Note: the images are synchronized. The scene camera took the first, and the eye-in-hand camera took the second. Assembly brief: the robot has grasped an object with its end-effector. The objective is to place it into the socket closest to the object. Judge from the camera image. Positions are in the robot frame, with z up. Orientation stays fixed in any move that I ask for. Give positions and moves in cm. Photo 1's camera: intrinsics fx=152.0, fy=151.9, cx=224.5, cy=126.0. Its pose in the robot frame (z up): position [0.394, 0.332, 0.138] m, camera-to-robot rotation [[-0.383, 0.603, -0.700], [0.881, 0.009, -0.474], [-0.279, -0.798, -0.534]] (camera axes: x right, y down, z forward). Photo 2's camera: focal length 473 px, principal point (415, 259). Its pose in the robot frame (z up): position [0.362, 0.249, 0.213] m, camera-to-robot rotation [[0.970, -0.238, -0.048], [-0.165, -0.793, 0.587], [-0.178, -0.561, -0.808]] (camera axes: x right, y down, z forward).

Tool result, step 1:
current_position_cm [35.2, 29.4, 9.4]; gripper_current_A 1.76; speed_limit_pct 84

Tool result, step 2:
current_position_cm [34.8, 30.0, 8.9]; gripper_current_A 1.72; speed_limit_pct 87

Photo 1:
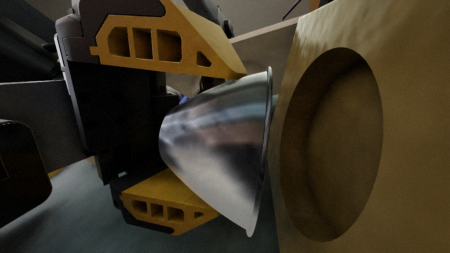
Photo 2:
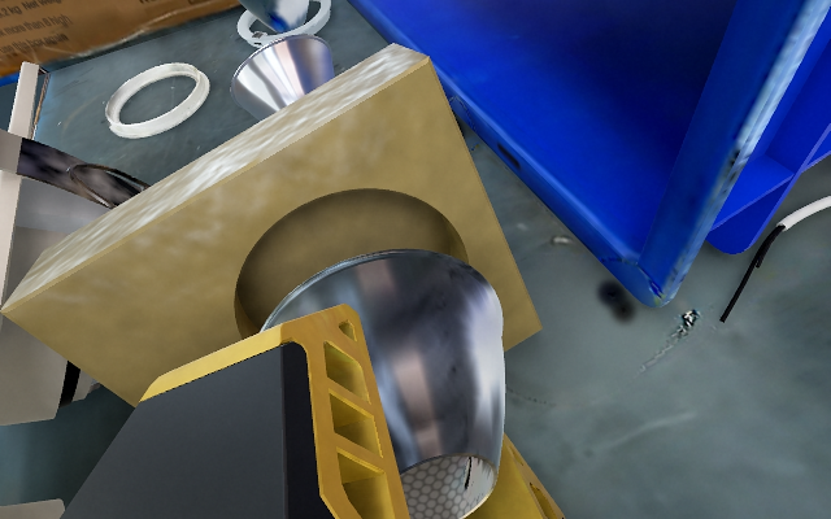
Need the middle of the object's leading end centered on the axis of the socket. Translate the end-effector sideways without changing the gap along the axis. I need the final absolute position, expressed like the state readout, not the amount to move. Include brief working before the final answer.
Now at [34.8, 30.0, 8.9]
Move by [-0.1, 0.3, 0.8]
x: 34.8 - 0.1 = 34.7
y: 30.0 + 0.3 = 30.3
z: 8.9 + 0.8 = 9.7
Answer: [34.7, 30.3, 9.7]
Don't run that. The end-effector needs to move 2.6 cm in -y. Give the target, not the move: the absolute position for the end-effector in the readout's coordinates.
[34.8, 27.4, 8.9]
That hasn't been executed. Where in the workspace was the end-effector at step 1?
[35.2, 29.4, 9.4]
